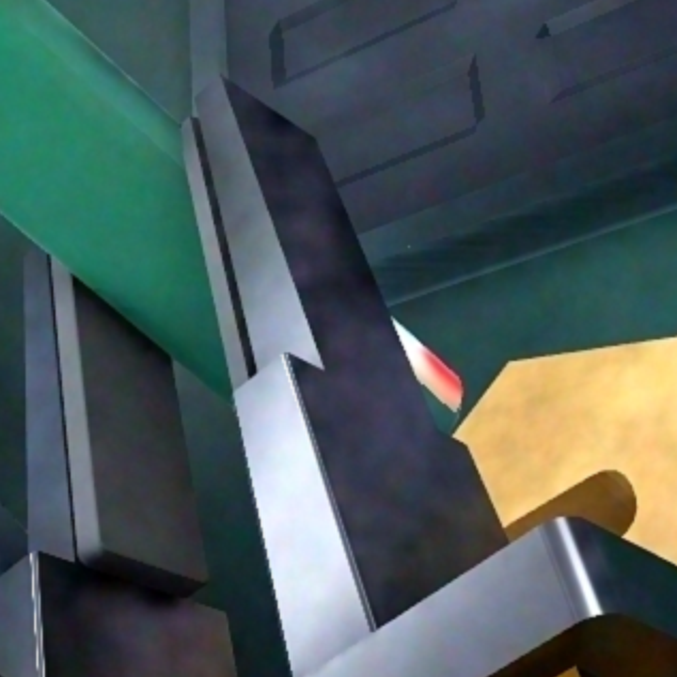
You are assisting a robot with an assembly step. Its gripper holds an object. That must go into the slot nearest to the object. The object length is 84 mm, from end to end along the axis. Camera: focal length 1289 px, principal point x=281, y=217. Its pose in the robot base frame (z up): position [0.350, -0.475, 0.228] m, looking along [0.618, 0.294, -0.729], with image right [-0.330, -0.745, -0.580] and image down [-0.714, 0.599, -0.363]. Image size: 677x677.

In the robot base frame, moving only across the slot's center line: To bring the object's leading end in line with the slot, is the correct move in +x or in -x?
-x
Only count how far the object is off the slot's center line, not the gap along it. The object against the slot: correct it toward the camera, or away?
toward the camera
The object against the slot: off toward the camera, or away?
away
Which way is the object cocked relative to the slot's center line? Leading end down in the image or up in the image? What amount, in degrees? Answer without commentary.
down, 1.3°
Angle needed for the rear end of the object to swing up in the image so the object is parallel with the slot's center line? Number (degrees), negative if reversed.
-1.3
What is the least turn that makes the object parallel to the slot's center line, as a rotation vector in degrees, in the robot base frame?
[3, -11, -1]
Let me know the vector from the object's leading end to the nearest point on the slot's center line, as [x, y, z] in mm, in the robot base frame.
[-4.6, -6.3, 1.7]
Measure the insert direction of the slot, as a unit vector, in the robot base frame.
[-0.35, 0.00, -0.94]
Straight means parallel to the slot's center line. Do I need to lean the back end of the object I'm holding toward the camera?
Yes.
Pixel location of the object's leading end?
x=404, y=443
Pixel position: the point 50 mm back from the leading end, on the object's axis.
x=91, y=169
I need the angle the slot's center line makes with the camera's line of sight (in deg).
44.4°
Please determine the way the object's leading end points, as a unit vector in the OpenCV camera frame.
[0.71, 0.65, 0.29]
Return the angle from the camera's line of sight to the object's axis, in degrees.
62.7°
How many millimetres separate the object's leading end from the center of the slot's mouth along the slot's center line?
21.7 mm
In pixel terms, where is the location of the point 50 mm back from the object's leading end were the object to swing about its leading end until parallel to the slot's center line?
x=102, y=193
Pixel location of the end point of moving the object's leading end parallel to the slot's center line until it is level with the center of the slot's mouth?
x=508, y=530
